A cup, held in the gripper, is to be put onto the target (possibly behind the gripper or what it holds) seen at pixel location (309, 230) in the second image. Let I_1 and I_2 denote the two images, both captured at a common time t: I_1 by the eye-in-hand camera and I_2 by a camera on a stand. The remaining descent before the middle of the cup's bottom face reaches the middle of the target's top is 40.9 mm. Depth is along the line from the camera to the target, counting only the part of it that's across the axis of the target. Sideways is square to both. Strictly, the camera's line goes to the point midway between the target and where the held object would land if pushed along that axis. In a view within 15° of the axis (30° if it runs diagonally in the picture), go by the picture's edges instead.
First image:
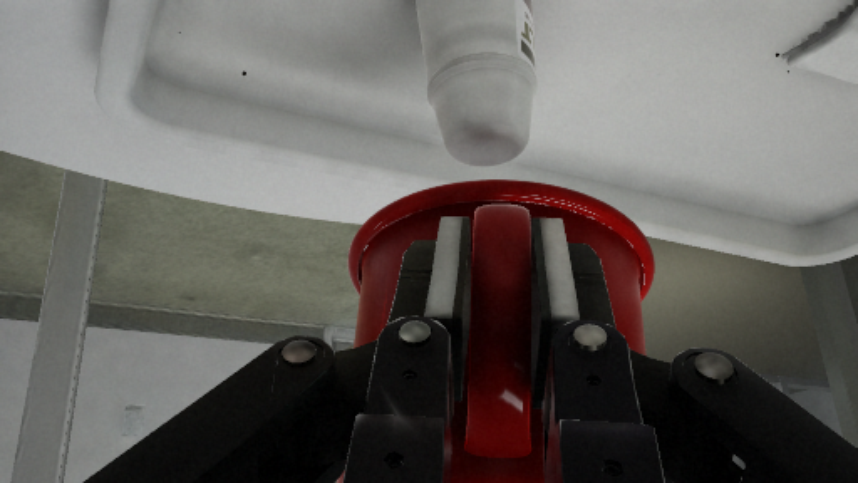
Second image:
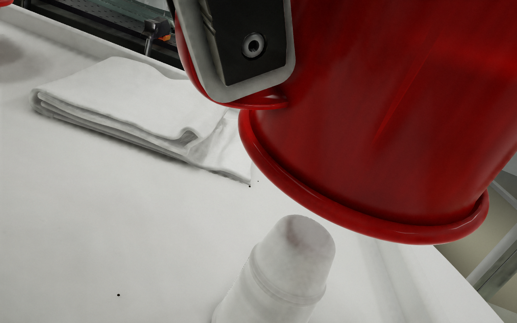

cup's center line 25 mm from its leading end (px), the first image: [496, 341]
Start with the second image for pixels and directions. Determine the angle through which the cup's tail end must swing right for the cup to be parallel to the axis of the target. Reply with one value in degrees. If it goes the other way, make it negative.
3
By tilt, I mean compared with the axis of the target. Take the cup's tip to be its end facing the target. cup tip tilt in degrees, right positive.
3
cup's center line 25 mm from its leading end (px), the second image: [384, 89]
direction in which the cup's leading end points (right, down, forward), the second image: [-0.22, 0.78, 0.58]
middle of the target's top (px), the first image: [487, 152]
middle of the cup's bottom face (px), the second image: [355, 149]
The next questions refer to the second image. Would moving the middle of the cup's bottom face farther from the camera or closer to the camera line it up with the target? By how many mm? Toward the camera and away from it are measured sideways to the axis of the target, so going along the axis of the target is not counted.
0 mm
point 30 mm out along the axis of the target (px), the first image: [494, 235]
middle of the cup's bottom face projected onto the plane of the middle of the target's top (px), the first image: [488, 152]
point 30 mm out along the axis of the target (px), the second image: [342, 173]
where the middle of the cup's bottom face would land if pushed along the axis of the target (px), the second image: [309, 230]
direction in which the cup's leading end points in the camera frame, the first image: [0.06, -0.83, 0.56]
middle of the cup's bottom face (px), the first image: [497, 268]
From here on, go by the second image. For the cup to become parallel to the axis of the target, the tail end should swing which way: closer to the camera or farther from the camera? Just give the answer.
farther
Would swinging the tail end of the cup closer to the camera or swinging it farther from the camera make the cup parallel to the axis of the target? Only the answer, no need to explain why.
farther
